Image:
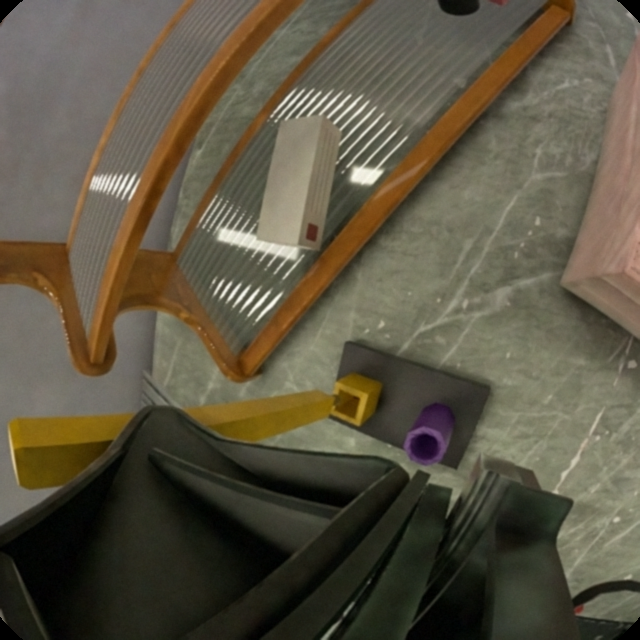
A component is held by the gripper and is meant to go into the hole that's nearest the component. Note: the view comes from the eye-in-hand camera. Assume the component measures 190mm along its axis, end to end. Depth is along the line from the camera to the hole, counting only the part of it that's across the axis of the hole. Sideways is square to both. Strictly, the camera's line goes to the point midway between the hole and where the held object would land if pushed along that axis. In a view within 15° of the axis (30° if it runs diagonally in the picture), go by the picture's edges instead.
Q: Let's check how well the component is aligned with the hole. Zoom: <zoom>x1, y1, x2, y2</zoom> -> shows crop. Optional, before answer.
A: <zoom>290, 370, 390, 470</zoom>
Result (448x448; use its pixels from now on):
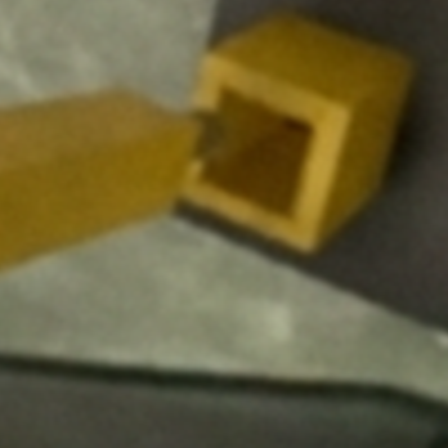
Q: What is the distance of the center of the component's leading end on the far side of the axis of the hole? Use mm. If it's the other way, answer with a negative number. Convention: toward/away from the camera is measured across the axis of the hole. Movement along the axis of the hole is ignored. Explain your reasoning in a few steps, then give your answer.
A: Leading end at (211, 131), hole at (257, 153)
Gap along the axis ≈ 2.7 mm
Pushed straight in, it lands at (219, 126)
Its miss has a component of 16.6 px farther from the camera
Scale that way ≈ 5.35 px/mm
Offset = 16.6 / 5.35 = 3.1 mm
Final answer: 3.1
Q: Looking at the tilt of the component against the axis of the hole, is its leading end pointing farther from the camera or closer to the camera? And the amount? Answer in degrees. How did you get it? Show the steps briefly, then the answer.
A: Leading end at (211, 131)
50 mm back along its center line: (43, 176)
If it were straight, that would be at (31, 239)
The difference has a component of 40.1 px closer to the camera
At about 5.96 px/mm, that's 40.1 / 5.96 = 6.7 mm
Its tail end leans asin(6.7 / 50) = 8° that way, so its leading end points farther from the camera
Final answer: 8° farther
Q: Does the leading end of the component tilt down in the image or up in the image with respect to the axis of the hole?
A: down
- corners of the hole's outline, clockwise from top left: (223, 87), (318, 125), (292, 218), (200, 179)
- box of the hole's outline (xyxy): [200, 87, 318, 218]
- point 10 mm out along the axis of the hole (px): (229, 172)
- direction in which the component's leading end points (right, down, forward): [0.47, 0.12, 0.87]
